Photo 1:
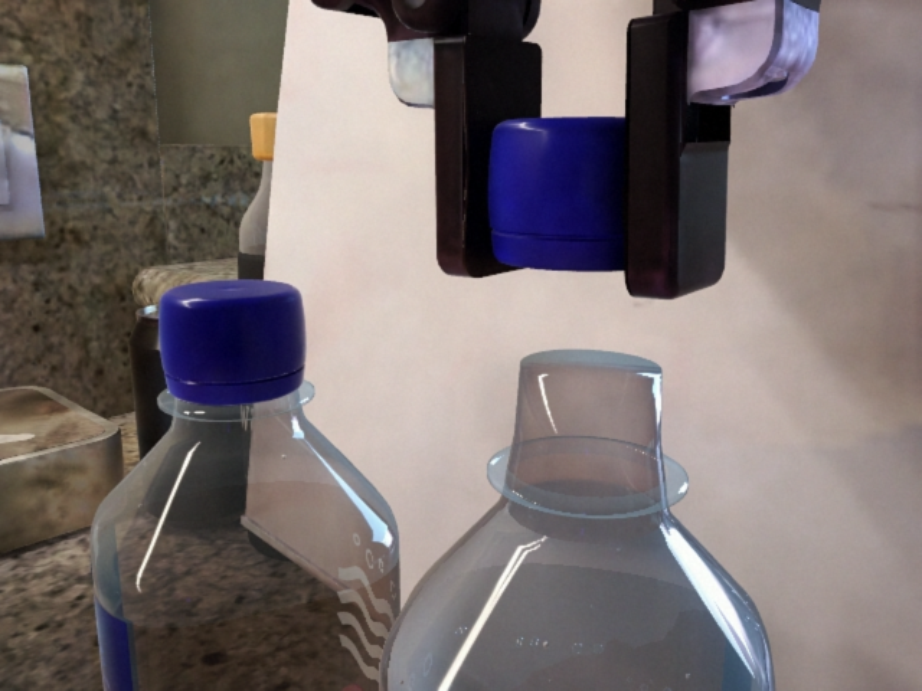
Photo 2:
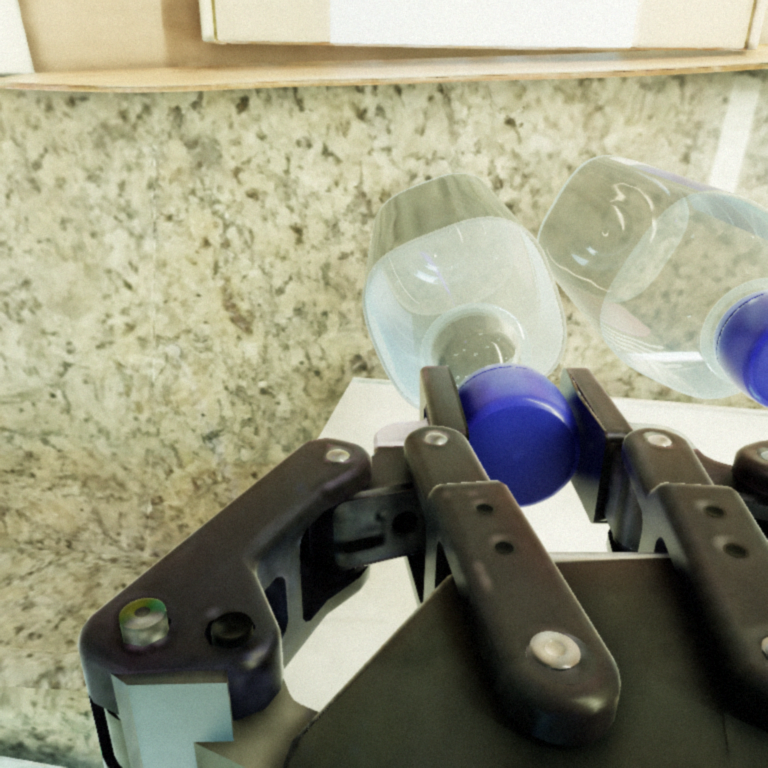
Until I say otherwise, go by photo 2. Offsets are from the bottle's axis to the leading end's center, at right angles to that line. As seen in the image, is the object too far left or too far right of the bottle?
Too far right
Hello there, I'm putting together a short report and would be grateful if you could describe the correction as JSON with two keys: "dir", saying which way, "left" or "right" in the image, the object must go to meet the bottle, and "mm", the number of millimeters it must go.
{"dir": "left", "mm": 2.4}
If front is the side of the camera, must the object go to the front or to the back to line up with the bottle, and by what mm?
To the front, 2.3 mm.
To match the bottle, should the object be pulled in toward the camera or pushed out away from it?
Pulled in
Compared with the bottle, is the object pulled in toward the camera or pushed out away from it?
Pushed out
